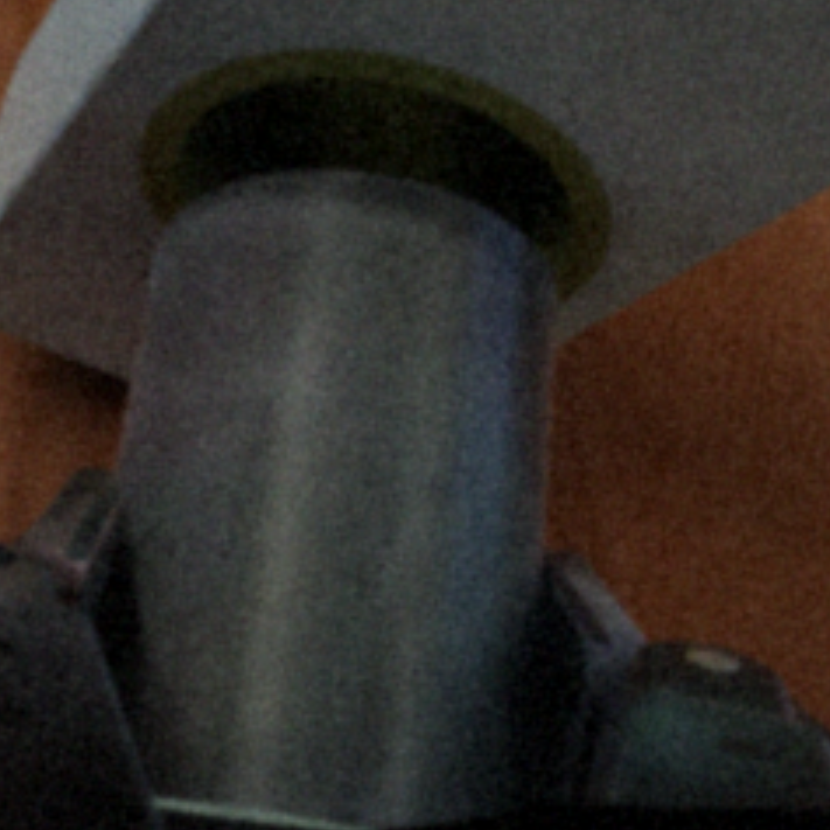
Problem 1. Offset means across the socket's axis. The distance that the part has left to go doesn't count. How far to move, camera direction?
2.5 mm toward the camera.
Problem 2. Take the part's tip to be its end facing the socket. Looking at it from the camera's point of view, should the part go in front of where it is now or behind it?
front
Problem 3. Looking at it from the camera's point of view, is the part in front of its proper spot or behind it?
behind
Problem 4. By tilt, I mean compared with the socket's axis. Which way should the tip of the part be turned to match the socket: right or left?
Right
